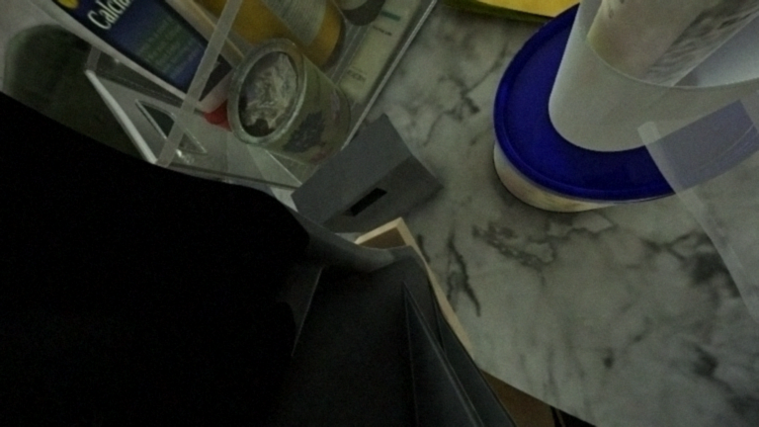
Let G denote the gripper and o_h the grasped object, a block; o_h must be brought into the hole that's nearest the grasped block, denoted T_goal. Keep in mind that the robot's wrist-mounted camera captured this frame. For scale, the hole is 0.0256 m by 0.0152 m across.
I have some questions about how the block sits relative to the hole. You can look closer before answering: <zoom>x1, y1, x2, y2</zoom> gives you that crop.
<zoom>260, 150, 420, 310</zoom>
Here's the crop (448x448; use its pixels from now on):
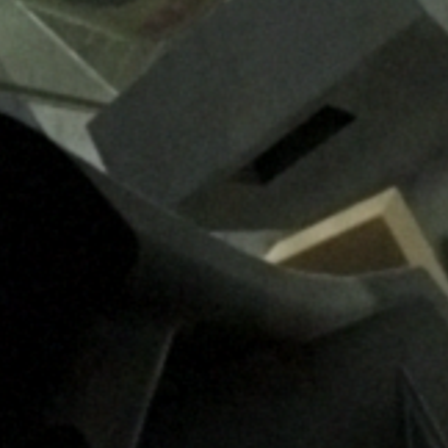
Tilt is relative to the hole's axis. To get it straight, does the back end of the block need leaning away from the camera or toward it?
Toward the camera
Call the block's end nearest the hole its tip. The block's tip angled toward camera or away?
toward
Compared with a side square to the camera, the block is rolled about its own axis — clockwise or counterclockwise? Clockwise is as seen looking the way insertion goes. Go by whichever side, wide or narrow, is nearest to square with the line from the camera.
Counterclockwise
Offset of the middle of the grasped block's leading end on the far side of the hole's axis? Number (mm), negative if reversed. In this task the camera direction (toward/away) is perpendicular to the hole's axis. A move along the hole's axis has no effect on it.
-15.6
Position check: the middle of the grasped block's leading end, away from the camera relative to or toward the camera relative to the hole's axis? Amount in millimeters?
Toward, 15.6 mm
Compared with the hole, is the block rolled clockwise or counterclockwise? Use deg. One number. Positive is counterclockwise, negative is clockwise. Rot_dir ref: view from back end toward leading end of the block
1
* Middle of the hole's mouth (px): (292, 148)
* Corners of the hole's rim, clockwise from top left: (223, 182), (326, 104), (358, 116), (264, 185)
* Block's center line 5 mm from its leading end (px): (338, 255)
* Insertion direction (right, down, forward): [-0.48, -0.84, 0.27]
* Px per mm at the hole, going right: 5.1
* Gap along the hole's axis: 20.4 mm
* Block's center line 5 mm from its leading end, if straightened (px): (337, 255)
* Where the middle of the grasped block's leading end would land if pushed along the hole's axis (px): (267, 127)
